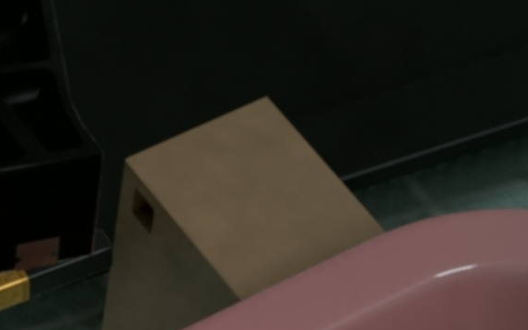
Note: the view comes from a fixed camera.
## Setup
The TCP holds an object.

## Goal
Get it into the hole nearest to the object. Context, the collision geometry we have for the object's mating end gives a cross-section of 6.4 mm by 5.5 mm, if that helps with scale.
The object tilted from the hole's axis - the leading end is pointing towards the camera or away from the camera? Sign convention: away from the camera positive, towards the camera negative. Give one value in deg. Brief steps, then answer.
Leading end at (108,247)
10 mm back along its center line: (60,265)
If it were straight, that would be at (64,267)
The difference has a component of 2.2 px away from the camera
At about 2.03 px/mm, that's 2.2 / 2.03 = 1.1 mm
Its tail end leans asin(1.1 / 10) = 6° that way, so its leading end points towards the camera
=> -6
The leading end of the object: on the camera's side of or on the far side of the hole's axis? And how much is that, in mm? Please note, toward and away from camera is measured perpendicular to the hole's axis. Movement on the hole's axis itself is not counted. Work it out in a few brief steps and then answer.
Leading end at (108,247), hole at (143,211)
Gap along the axis ≈ 8.0 mm
Pushed straight in, it lands at (143,231)
Its miss has a component of 8.2 px away from the camera
Scale that way ≈ 2.18 px/mm
Offset = 8.2 / 2.18 = 3.8 mm
=> far side, 3.8 mm
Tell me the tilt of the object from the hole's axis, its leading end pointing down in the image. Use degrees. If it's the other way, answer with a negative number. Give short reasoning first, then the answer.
Leading end at (108,247)
10 mm back along its center line: (60,265)
If it were straight, that would be at (64,267)
The difference has a component of 3.5 px up in the image
At about 5.3 px/mm, that's 3.5 / 5.3 = 0.7 mm
Its tail end leans asin(0.7 / 10) = 4° that way, so its leading end points down in the image
=> +4
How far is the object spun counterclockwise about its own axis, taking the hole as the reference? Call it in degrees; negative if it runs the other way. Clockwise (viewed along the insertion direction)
+2
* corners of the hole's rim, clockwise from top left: (135,186), (154,210), (150,235), (131,211)
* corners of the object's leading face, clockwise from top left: (102,226), (115,247), (114,268), (101,247)
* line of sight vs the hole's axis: 65°
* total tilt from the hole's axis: 7°
